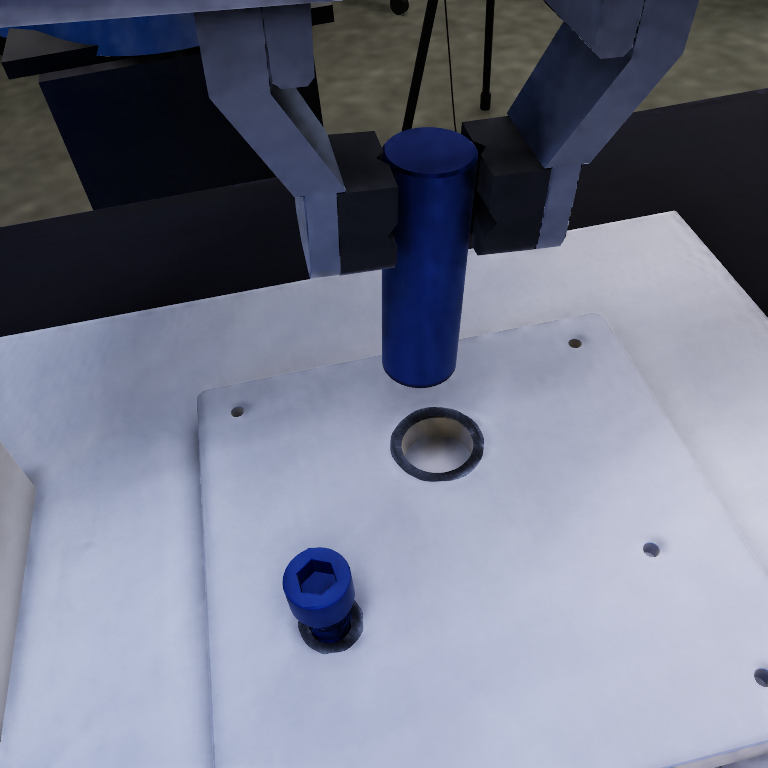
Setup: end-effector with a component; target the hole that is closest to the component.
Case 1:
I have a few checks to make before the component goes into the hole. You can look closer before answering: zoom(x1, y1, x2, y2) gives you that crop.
zoom(250, 90, 700, 540)
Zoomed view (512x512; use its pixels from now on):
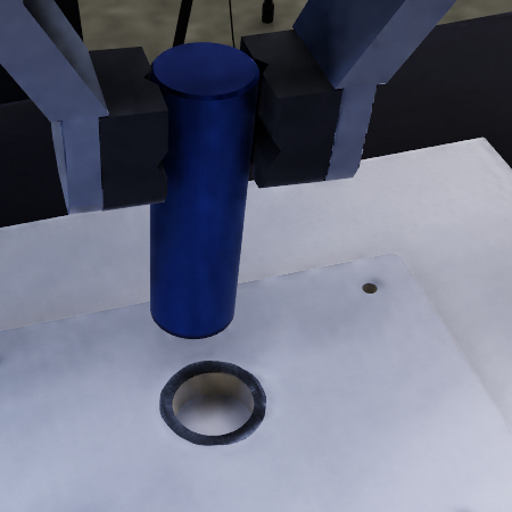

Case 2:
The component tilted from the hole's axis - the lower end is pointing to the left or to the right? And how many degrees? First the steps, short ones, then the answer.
Lower end at [192, 310]
30 mm back along its center line: [198, 178]
If it were straight, that would be at [186, 179]
The difference has a component of 12.9 px to the right
At about 6.29 px/mm, that's 12.9 / 6.29 = 2.1 mm
Its upper end leans asin(2.1 / 30) = 4° that way, so its lower end points to the left
Answer: left, 4 degrees

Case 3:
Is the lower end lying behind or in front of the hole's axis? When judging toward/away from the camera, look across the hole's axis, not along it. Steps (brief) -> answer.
Lower end at [192, 310], hole at [212, 402]
Gap along the axis ≈ 27.3 mm
Pushed straight in, it lands at [196, 400]
Its miss has a component of 2.5 px away from the viewer
Scale that way ≈ 3.78 px/mm
Offset = 2.5 / 3.78 = 0.7 mm
Answer: behind

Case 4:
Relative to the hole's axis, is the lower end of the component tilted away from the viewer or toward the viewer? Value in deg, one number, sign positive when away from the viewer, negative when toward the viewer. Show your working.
If it were straight, the component would be seen about 44° from end-on
It's seen about 44° from end-on
Its upper end leans 44 - 44 = 0°
Answer: 0
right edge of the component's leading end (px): [234, 310]
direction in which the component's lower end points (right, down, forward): [0.00, 0.68, 0.74]
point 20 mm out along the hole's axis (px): [211, 338]
